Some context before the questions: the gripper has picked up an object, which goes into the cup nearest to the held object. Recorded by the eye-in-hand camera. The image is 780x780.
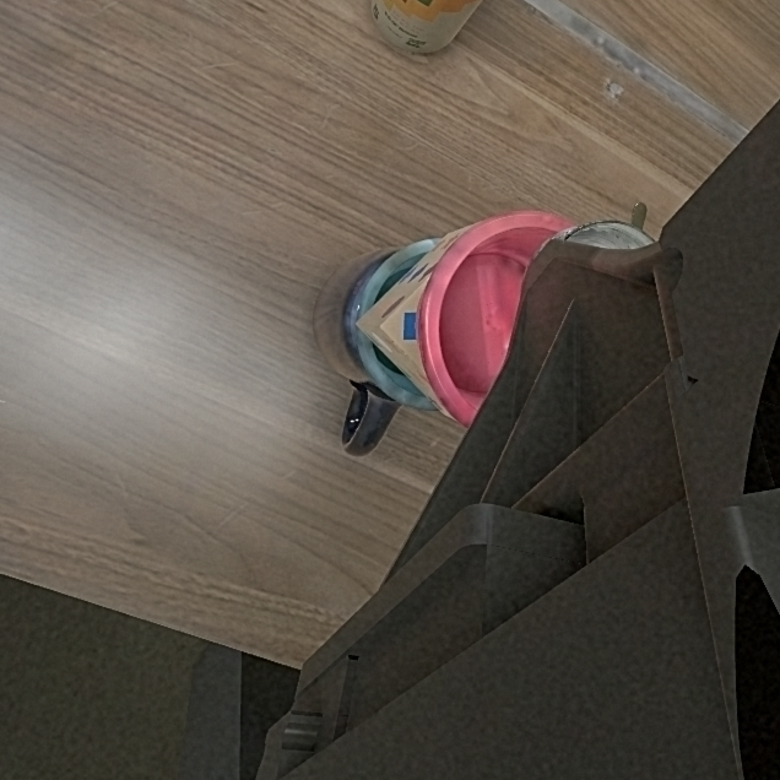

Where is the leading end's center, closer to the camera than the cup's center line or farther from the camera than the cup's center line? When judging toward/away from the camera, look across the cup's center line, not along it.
closer

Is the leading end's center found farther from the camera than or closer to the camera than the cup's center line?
closer

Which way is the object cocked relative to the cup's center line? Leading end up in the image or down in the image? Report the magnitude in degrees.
up, 2 degrees
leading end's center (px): (584, 298)
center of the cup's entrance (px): (534, 324)
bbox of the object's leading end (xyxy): [518, 227, 646, 373]
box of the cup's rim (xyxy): [440, 227, 618, 427]
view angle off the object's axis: 27 degrees
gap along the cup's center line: 38.4 mm
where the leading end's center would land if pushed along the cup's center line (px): (526, 300)
